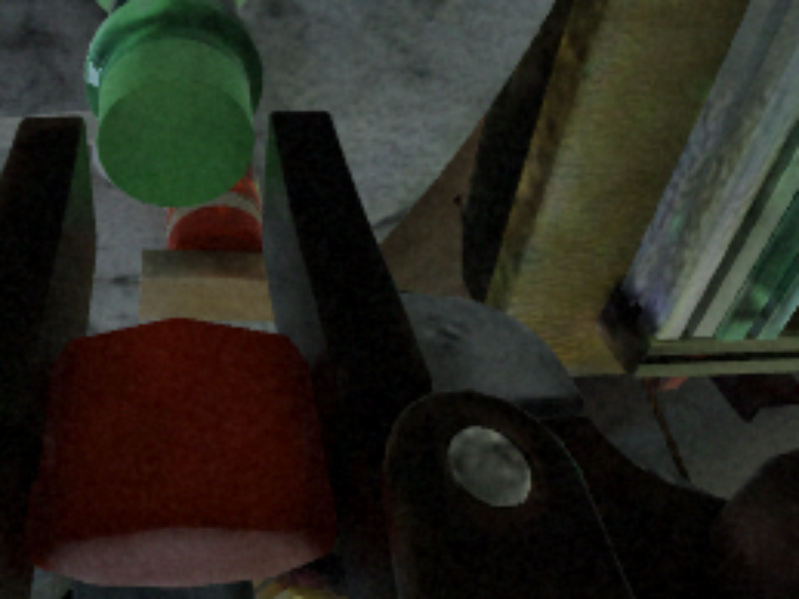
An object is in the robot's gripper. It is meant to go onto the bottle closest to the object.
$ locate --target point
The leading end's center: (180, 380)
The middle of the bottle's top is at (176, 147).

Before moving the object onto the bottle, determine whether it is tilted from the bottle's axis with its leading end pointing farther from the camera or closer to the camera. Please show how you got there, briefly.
Leading end at (180, 380)
10 mm back along its center line: (182, 509)
If it were straight, that would be at (183, 495)
The difference has a component of 18.3 px farther from the camera
At about 7.03 px/mm, that's 18.3 / 7.03 = 2.6 mm
Its rear end leans asin(2.6 / 10) = 15° that way, so its leading end points closer to the camera
Final answer: Closer
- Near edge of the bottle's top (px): (174, 77)
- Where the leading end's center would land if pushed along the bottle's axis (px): (174, 138)
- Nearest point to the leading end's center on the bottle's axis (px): (182, 391)
